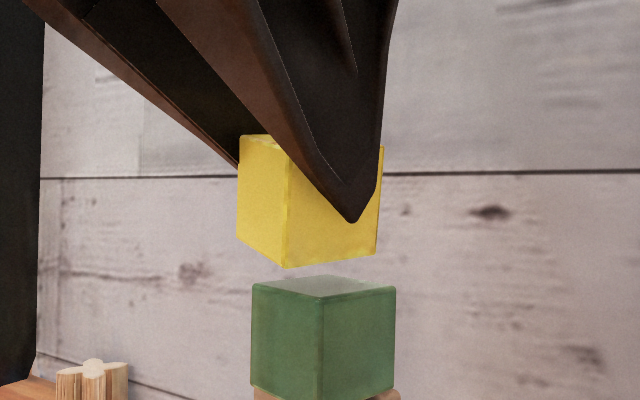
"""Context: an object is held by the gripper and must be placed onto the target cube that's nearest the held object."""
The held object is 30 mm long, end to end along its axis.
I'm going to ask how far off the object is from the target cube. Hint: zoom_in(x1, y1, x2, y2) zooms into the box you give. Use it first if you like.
zoom_in(120, 50, 470, 400)
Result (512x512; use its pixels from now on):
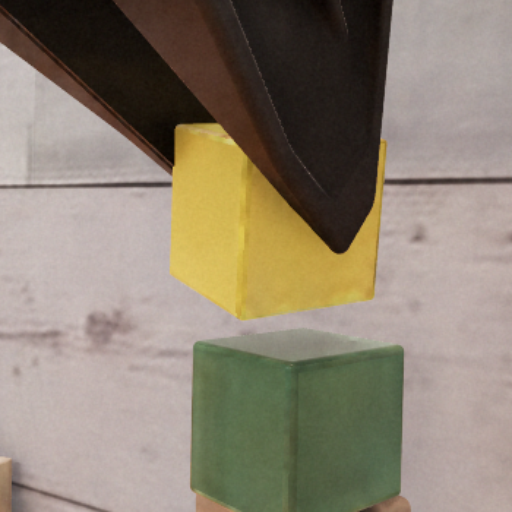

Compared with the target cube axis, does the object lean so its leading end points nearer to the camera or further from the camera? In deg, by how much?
12° further

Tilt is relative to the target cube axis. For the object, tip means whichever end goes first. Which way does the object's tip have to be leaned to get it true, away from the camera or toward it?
Toward

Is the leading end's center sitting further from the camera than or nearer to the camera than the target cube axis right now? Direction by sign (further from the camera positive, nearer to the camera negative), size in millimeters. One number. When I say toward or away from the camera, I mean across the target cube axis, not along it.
+1.3

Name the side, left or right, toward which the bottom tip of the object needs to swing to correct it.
right

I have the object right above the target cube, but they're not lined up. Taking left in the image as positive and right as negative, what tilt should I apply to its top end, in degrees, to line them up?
2°

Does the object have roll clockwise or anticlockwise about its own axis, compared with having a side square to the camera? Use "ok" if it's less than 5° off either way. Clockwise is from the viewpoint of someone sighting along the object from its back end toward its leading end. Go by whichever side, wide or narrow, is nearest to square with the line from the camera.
anticlockwise

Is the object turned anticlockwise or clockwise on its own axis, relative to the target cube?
clockwise
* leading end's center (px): (269, 288)
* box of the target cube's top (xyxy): [189, 326, 408, 364]
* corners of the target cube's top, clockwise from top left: (189, 340), (303, 326), (408, 344), (291, 364)
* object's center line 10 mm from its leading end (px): (272, 236)
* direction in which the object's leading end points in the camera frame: [-0.06, 0.98, 0.20]
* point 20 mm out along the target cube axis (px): (300, 235)
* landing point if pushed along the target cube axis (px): (268, 340)
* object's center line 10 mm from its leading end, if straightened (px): (270, 235)
